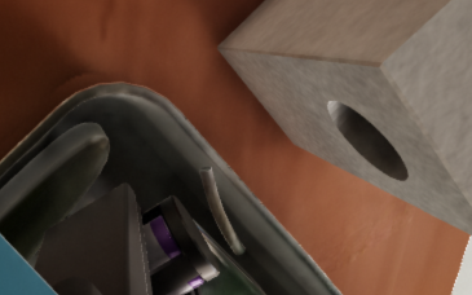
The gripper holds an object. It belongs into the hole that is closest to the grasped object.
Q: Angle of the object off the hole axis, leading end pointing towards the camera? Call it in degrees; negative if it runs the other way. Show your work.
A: Leading end at [196, 233]
10 mm back along its center line: [160, 255]
If it were straight, that would be at [165, 261]
The difference has a component of 0.0 px closer to the camera
At about 0.78 px/mm, that's 0.0 / 0.78 = 0.0 mm
Its rear end leans asin(0.0 / 10) = 0° that way
Answer: 0
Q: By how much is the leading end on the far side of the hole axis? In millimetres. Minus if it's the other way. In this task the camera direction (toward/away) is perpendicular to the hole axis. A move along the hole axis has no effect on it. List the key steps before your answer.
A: Leading end at [196, 233], hole at [366, 141]
Gap along the axis ≈ 42.4 mm
Pushed straight in, it lands at [336, 106]
Its miss has a component of 3.5 px closer to the camera
Scale that way ≈ 1.23 px/mm
Offset = 3.5 / 1.23 = 2.8 mm
Answer: -2.8
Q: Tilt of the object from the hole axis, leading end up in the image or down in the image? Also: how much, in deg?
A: down, 11°
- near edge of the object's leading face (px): [191, 235]
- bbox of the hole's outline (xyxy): [327, 100, 408, 180]
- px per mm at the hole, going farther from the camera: 1.2
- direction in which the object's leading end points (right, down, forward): [0.85, -0.51, -0.15]
